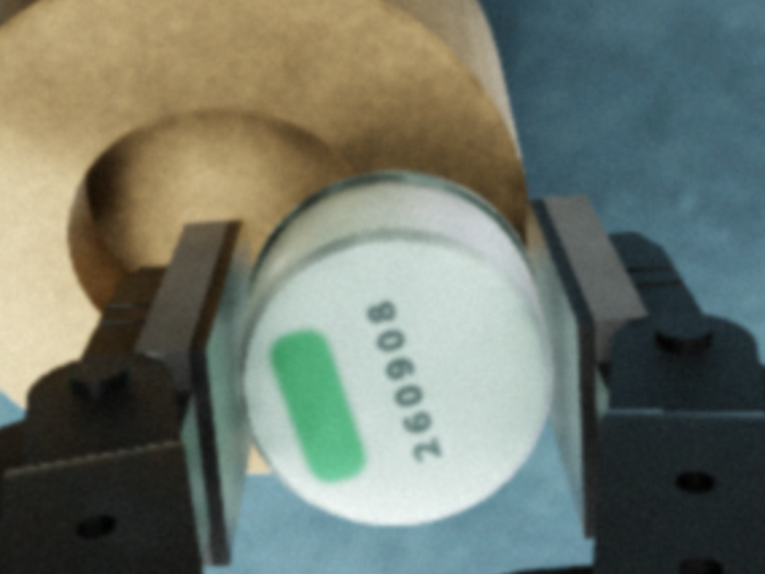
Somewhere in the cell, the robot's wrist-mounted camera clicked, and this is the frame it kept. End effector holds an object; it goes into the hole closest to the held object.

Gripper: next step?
Swing the object's rear end 15° further from the camera, pivoting on its leading end. Move the object 20 mm to the left and 3 mm nearer to the camera. Then slide it straight in.
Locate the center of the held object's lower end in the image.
x=393, y=309
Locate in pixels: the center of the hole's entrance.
x=224, y=244
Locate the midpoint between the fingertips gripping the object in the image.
x=392, y=308
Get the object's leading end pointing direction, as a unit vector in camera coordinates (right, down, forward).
[-0.02, -0.21, 0.98]
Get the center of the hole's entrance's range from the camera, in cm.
16.2 cm
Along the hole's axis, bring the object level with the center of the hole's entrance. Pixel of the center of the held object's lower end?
x=391, y=274
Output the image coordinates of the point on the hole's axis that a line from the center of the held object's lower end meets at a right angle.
x=219, y=279
